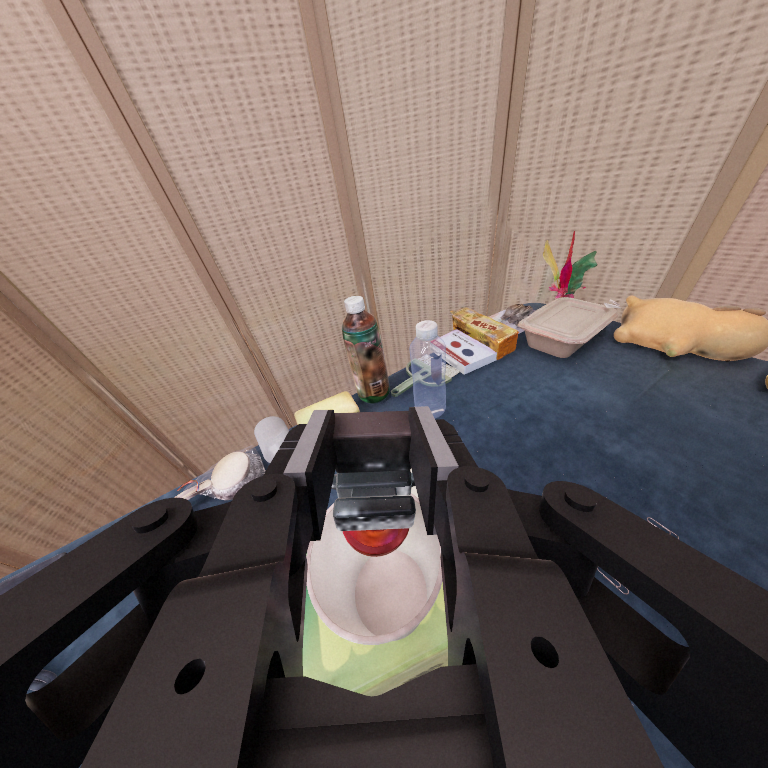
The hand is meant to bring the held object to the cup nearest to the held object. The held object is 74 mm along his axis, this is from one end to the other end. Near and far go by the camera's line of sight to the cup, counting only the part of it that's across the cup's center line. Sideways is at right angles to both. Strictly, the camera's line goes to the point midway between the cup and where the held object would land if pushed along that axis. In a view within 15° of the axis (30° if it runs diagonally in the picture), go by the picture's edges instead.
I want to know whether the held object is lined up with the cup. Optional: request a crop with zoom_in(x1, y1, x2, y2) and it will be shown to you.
zoom_in(170, 350, 560, 740)
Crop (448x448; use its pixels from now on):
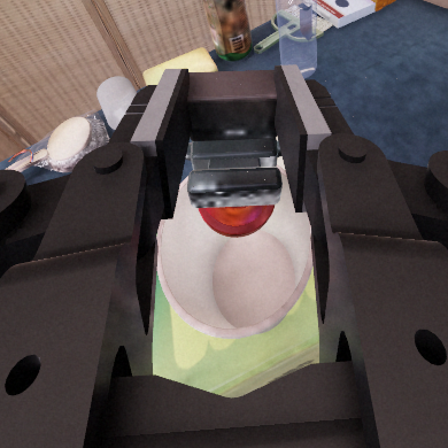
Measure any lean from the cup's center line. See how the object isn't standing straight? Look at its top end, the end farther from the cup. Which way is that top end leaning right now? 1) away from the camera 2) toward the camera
2
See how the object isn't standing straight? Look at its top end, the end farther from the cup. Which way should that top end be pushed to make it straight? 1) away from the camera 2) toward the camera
1
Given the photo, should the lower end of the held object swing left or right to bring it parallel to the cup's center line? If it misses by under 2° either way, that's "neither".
right
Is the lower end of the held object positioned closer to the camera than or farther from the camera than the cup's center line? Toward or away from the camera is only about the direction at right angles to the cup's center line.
farther
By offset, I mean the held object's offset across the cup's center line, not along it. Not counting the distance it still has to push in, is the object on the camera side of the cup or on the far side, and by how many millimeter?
On the far side, 8.9 mm.
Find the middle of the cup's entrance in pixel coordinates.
(234, 227)
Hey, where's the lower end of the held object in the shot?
(236, 194)
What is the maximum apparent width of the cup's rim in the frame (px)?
171
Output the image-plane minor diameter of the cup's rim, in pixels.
146
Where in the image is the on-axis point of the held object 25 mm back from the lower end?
(235, 168)
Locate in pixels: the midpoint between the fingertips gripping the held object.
(232, 103)
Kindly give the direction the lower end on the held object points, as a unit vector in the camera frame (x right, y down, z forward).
[0.00, 0.76, 0.64]
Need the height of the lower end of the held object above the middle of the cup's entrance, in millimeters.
9.4
